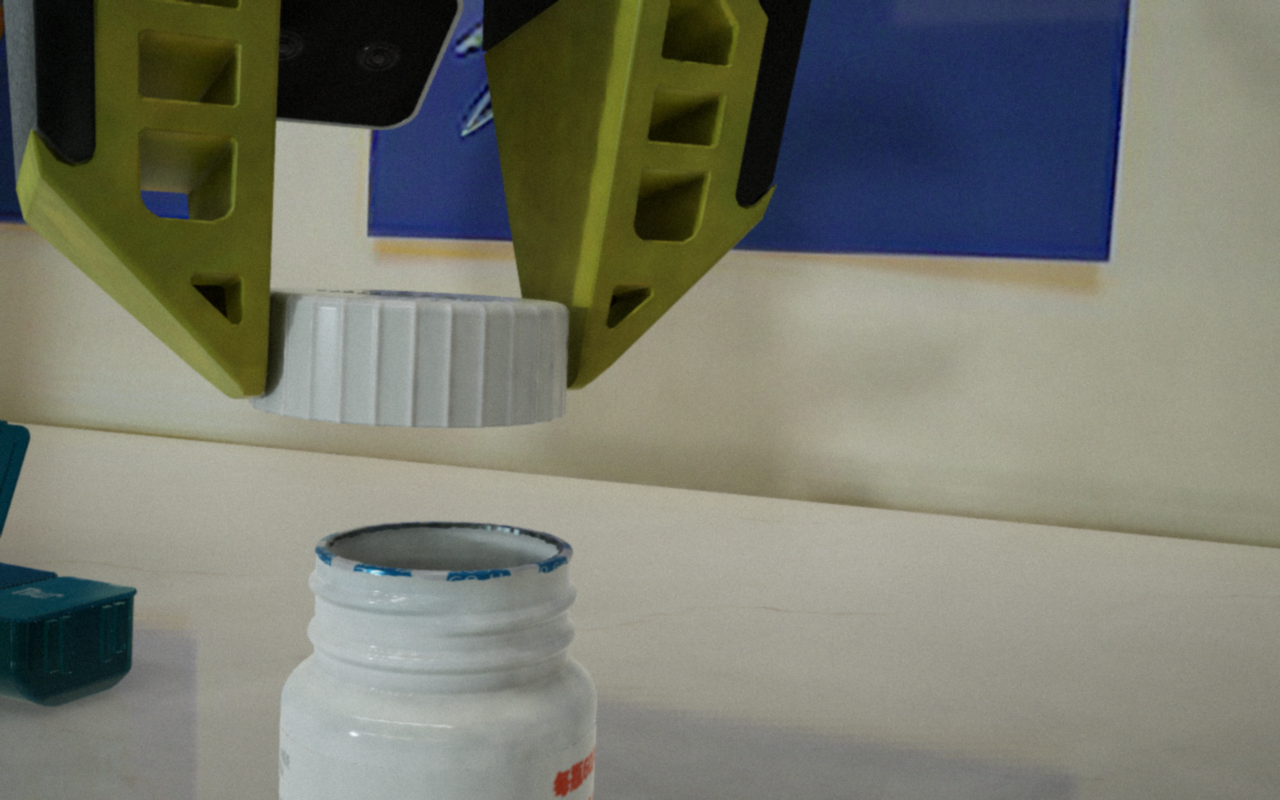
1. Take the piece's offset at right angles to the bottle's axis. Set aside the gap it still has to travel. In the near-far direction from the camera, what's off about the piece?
It's too near the camera.

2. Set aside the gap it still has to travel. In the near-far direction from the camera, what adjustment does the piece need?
Move it farther from the camera.

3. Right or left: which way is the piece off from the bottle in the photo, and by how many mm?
Left, 5 mm
